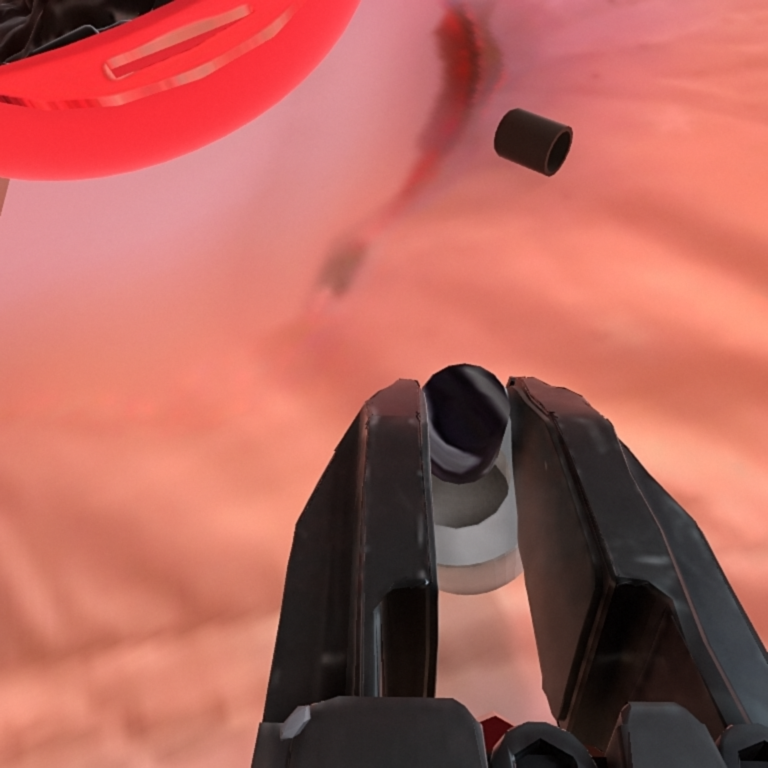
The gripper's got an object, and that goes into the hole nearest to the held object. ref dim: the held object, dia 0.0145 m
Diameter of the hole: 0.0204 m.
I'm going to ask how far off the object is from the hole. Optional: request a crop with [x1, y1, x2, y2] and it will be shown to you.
[340, 350, 570, 580]
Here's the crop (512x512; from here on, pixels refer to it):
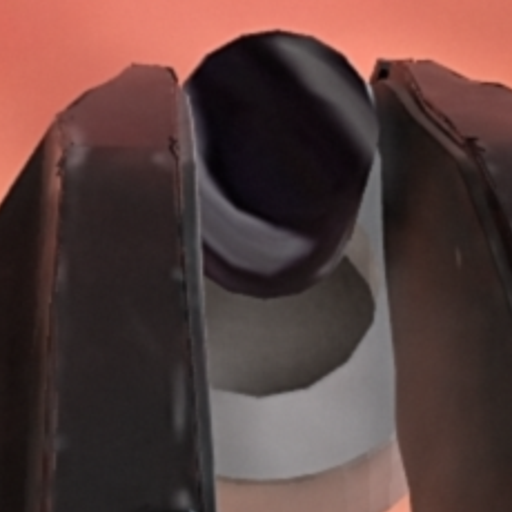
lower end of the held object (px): [263, 214]
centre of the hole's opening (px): [258, 280]
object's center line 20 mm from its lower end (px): [279, 99]
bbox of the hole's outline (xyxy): [140, 172, 380, 398]
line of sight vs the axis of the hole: 21.6°
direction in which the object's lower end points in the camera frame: [0.05, 0.49, 0.87]
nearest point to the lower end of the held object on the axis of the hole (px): [251, 244]
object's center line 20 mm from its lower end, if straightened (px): [242, 99]
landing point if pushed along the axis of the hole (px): [270, 252]

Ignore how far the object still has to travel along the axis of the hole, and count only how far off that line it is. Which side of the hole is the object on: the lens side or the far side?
the far side

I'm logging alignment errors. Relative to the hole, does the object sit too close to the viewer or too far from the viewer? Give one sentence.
It sits too far from the viewer.

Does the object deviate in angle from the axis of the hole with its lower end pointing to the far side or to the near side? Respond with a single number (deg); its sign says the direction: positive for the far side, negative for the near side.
1.4

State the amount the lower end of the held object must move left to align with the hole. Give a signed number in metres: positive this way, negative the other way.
0.0015

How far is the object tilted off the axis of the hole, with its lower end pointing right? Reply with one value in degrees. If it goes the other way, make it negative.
-7.3

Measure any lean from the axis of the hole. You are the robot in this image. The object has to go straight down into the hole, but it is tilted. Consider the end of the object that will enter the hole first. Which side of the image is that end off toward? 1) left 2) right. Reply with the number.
1
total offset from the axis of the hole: 0.0028 m
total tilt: 7.4°
